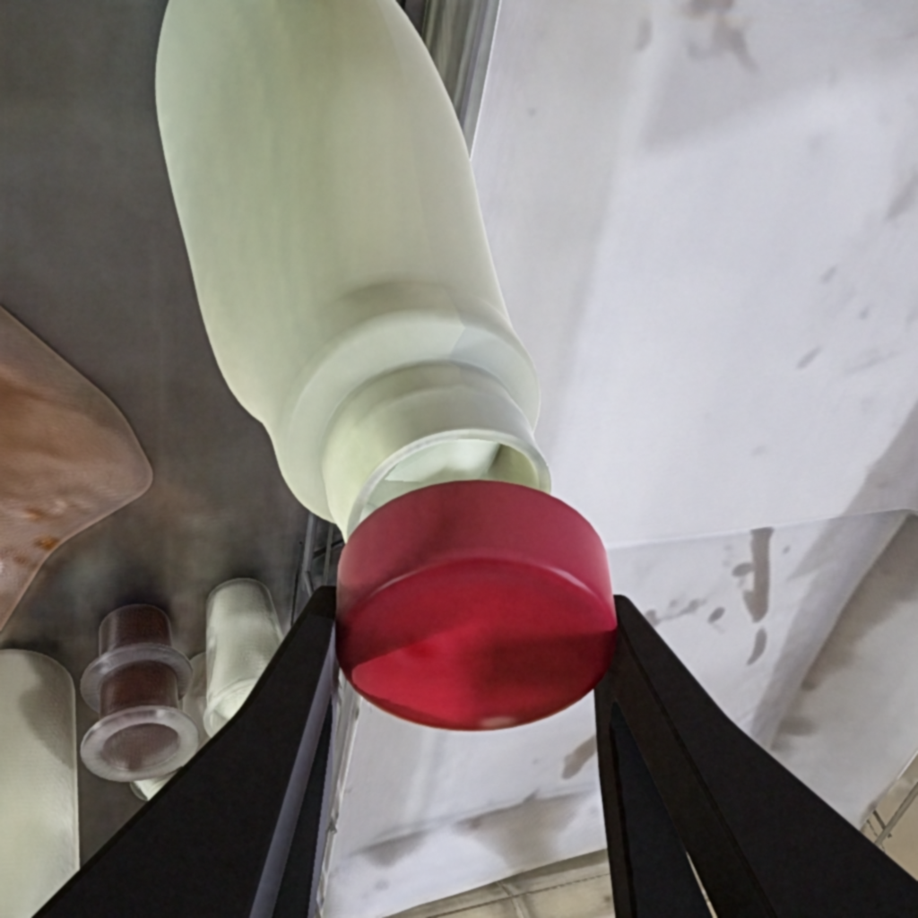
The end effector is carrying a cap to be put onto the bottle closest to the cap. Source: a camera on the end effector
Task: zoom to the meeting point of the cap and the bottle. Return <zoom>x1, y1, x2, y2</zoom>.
<zoom>190, 480, 620, 910</zoom>
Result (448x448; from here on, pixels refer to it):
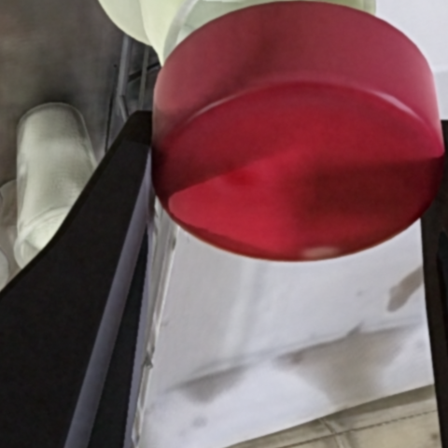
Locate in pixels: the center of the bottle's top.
(272,37)
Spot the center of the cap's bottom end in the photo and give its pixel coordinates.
(294,101)
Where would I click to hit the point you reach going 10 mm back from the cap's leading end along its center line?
(296,159)
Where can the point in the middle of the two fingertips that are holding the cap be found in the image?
(291,146)
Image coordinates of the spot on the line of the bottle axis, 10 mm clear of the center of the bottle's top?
(293,84)
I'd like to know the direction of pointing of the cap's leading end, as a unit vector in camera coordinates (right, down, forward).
[-0.02, -0.66, 0.75]
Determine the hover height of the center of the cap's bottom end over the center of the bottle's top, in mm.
13.5
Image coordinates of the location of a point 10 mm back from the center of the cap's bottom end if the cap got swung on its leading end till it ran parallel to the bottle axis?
(318,155)
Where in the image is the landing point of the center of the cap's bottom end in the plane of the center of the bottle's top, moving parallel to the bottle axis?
(266,37)
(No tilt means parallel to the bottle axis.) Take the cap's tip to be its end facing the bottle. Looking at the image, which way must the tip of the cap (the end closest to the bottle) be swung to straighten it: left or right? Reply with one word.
left
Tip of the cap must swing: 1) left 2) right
1
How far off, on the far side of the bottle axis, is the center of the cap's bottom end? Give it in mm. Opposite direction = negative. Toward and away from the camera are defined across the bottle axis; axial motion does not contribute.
-0.5
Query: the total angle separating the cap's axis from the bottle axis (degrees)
16
